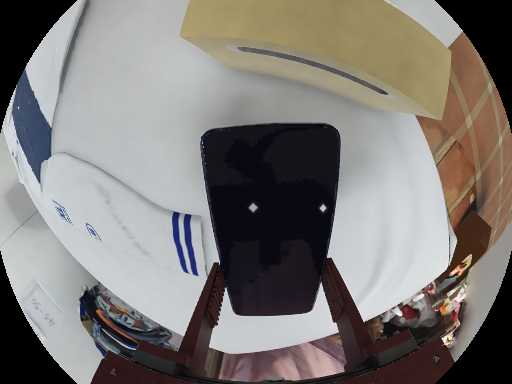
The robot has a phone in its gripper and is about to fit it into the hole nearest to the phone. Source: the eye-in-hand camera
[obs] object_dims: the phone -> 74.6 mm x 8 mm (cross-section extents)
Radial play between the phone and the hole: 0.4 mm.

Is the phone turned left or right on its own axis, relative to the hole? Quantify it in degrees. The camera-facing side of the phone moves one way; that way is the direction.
Right, 4°
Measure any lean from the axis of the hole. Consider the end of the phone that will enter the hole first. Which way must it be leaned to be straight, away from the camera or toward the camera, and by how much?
Toward the camera, 5°
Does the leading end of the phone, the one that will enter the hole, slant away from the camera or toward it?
away
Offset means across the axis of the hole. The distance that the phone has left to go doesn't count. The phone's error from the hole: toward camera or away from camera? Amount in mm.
Away from camera, 5 mm.
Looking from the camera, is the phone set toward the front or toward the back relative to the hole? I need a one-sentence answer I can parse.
It is set toward the back.
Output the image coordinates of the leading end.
[270, 122]
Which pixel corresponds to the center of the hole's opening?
[318, 65]
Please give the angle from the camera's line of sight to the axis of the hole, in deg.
74°
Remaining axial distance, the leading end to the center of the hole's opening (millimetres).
33 mm
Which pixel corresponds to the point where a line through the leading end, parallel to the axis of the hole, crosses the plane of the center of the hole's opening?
[285, 60]
